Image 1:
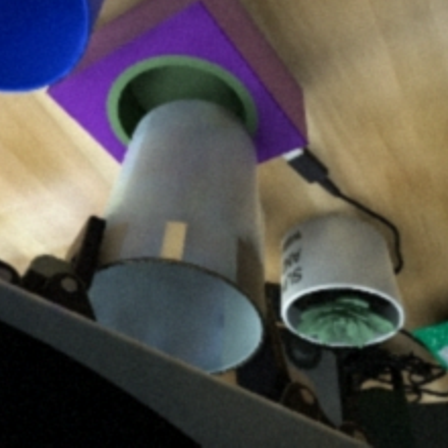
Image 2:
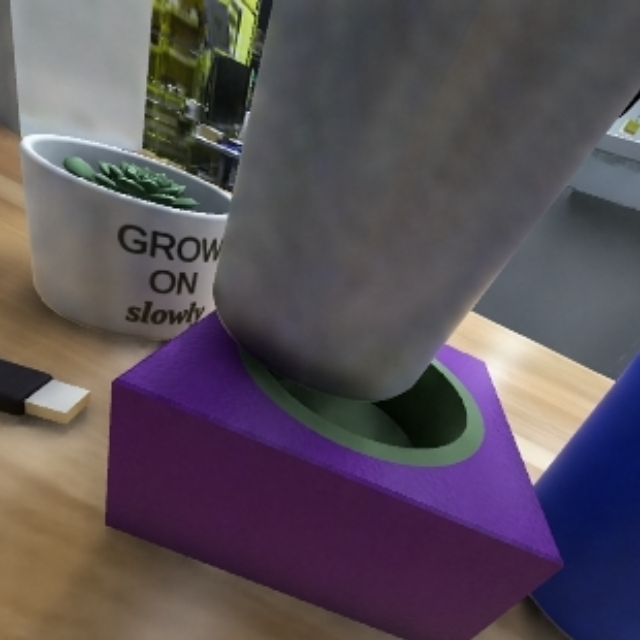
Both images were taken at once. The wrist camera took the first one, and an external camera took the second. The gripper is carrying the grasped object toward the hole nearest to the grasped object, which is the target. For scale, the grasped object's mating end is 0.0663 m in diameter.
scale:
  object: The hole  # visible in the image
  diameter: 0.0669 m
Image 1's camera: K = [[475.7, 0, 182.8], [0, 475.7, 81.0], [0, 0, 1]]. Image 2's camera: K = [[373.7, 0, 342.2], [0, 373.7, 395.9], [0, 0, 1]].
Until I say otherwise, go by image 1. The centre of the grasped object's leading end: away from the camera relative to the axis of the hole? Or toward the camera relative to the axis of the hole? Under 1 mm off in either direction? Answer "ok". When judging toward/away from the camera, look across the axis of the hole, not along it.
away
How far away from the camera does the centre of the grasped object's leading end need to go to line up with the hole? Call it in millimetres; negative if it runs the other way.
-15.4
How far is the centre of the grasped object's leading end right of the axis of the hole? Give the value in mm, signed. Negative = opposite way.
9.5
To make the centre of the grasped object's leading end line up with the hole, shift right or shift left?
left
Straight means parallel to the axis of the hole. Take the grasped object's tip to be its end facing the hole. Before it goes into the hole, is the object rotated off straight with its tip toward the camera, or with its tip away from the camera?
It's rotated with its tip away from the camera.
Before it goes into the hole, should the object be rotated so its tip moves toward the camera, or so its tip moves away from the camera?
It should be rotated so its tip moves toward the camera.
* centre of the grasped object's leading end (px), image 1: (194, 147)
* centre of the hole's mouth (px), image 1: (180, 118)
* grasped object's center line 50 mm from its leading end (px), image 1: (182, 219)
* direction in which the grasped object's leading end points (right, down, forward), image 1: [0.12, -0.52, 0.85]
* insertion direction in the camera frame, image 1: [0.13, -0.59, 0.79]
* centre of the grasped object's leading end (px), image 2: (320, 331)
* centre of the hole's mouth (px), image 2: (367, 368)
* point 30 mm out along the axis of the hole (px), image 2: (413, 275)
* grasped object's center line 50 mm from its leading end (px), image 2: (402, 155)
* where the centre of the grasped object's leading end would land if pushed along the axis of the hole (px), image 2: (316, 340)
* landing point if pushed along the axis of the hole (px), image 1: (195, 143)
